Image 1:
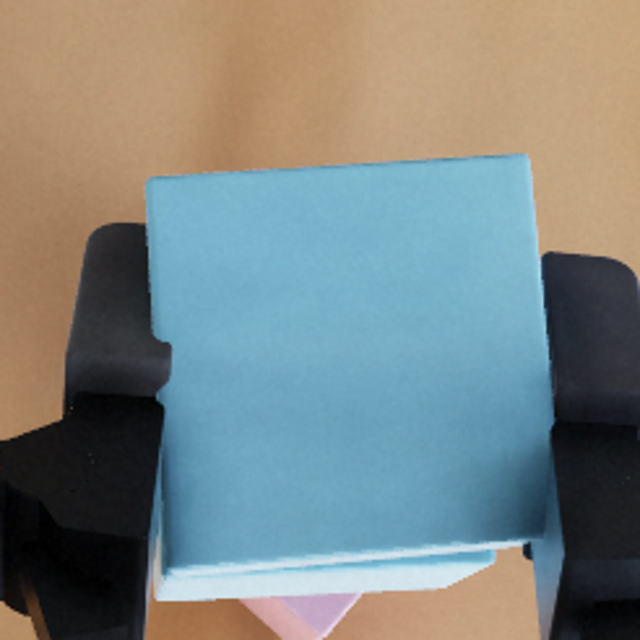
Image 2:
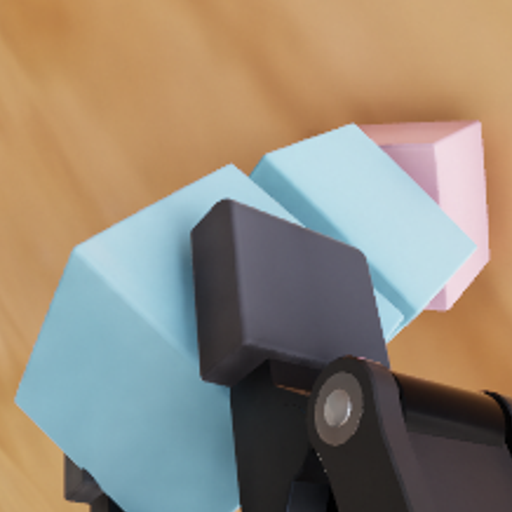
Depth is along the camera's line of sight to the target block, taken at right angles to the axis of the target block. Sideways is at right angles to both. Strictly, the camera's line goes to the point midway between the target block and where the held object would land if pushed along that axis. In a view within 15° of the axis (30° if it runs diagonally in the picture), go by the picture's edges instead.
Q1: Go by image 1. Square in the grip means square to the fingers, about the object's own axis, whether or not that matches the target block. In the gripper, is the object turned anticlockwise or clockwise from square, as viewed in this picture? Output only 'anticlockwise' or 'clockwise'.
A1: anticlockwise
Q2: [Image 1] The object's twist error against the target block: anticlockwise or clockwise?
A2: The twist error is anticlockwise.
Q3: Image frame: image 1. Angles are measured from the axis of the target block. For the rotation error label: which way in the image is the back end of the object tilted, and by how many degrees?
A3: Left, 2°
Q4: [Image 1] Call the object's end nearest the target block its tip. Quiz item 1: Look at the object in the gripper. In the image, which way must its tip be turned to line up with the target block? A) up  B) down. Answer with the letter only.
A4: B
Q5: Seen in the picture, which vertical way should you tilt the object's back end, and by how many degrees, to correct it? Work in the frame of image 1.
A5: Up, 4°
